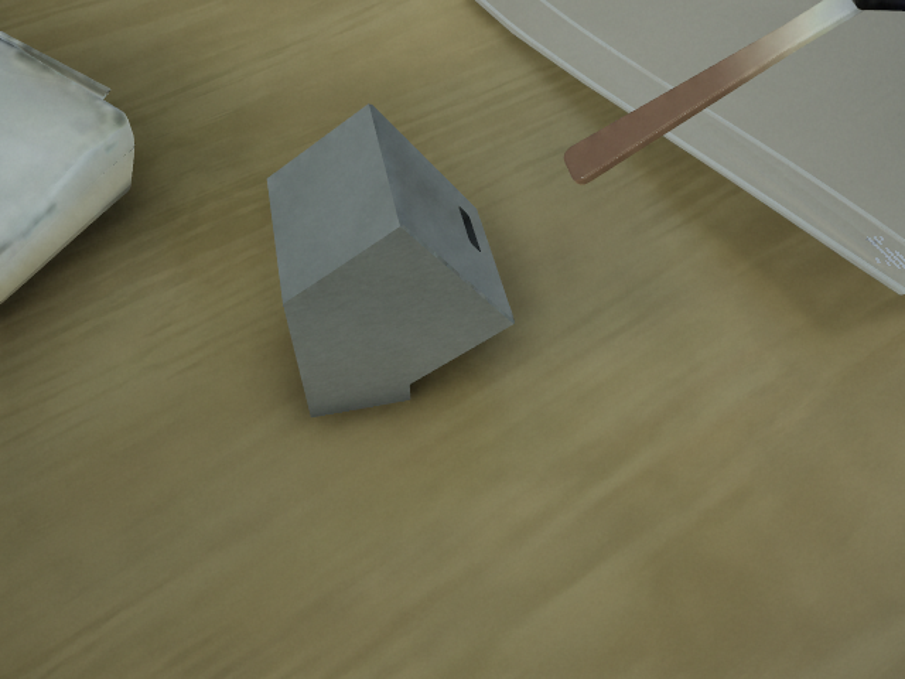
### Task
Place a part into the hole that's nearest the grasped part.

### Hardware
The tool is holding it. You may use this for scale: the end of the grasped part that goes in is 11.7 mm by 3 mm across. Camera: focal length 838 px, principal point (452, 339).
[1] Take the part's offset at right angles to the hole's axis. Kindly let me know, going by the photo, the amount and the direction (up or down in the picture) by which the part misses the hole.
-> Down, 1.2 mm

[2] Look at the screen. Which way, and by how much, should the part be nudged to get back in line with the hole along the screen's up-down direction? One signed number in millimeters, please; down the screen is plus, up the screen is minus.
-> -1.2 mm
